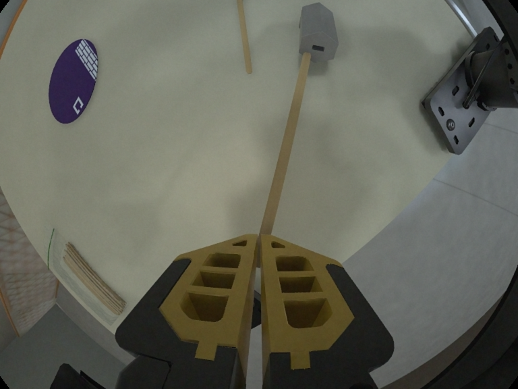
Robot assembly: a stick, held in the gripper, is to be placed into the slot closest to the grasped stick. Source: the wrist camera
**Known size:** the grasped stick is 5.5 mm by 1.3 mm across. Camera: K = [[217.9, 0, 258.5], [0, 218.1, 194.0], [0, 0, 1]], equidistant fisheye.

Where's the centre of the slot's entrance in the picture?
(318, 48)

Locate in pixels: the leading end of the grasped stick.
(307, 53)

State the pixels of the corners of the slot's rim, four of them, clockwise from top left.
(312, 44), (324, 47), (323, 51), (311, 49)

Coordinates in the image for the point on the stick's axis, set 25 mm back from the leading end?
(302, 76)

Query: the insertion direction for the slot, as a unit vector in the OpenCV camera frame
[0.15, -0.95, 0.27]

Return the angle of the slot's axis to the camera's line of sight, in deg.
34

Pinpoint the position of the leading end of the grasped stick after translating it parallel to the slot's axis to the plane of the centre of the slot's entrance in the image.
(307, 51)

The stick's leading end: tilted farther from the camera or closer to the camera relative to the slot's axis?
Closer

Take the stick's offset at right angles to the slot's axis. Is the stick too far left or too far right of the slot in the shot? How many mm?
Left, 8 mm

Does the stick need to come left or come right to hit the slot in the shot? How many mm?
Right, 8 mm

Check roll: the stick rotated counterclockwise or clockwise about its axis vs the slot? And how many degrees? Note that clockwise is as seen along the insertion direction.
Unclear from this view: probably between 24 degrees clockwise and 14 degrees counterclockwise. A closer look or another angle would help.

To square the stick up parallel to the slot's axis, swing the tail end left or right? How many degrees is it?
7 degrees right

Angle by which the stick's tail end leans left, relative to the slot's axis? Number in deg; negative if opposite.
7

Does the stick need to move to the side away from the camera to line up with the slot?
No

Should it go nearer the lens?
Yes
